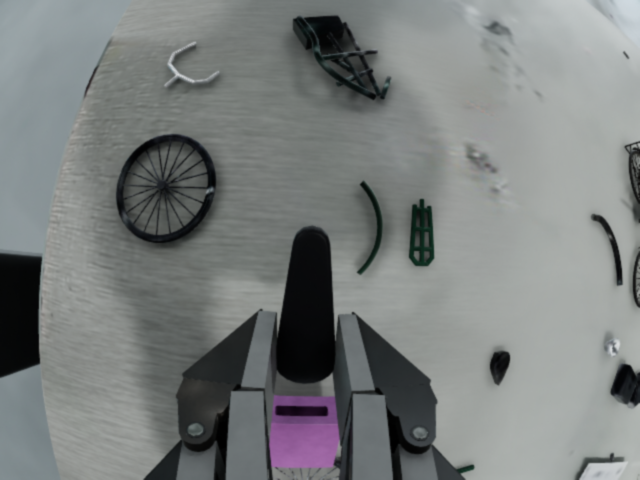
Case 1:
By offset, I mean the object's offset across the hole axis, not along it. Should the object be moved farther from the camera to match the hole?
Yes
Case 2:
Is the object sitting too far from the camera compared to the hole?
No
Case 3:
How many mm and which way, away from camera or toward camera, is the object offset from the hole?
8 mm toward the camera.
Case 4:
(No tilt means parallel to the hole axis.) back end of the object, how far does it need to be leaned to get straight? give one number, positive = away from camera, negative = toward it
+4°
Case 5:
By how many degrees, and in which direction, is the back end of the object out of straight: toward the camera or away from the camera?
4°, toward the camera
